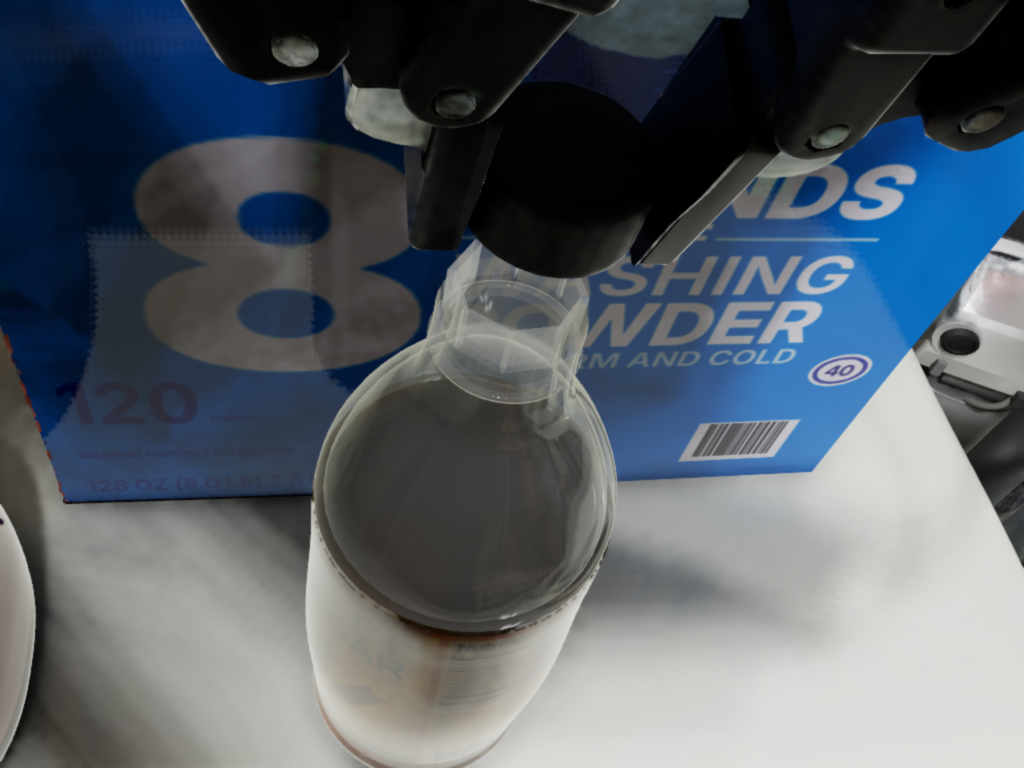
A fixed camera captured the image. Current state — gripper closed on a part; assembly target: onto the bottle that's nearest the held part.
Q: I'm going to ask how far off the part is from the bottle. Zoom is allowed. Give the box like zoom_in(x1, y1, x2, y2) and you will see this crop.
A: zoom_in(310, 60, 680, 430)
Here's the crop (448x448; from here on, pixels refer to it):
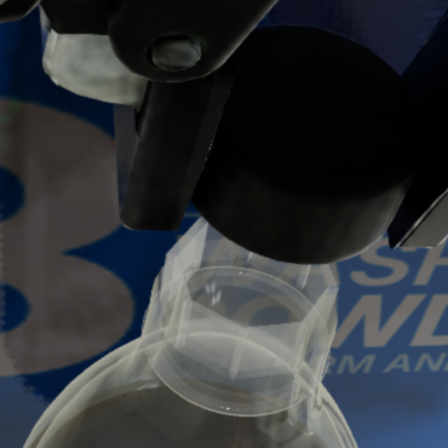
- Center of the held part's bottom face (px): (288, 174)
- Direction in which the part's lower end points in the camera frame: [-0.22, 0.50, 0.84]
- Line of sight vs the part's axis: 44°
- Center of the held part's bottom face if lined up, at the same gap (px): (273, 188)
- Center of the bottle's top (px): (252, 270)
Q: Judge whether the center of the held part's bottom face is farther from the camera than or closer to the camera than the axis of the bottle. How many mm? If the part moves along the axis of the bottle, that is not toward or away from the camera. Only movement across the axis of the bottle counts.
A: 3 mm farther
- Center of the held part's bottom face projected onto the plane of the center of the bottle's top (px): (266, 256)
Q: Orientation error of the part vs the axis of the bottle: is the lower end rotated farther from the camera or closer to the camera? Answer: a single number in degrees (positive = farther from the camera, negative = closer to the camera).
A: 6
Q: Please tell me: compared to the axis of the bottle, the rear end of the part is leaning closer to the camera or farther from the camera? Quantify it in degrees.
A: 6° closer
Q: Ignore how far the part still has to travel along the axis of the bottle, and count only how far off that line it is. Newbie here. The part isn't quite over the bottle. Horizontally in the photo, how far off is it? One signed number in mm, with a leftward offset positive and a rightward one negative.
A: -1 mm
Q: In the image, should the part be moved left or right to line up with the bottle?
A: Left
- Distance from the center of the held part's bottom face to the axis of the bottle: 4 mm
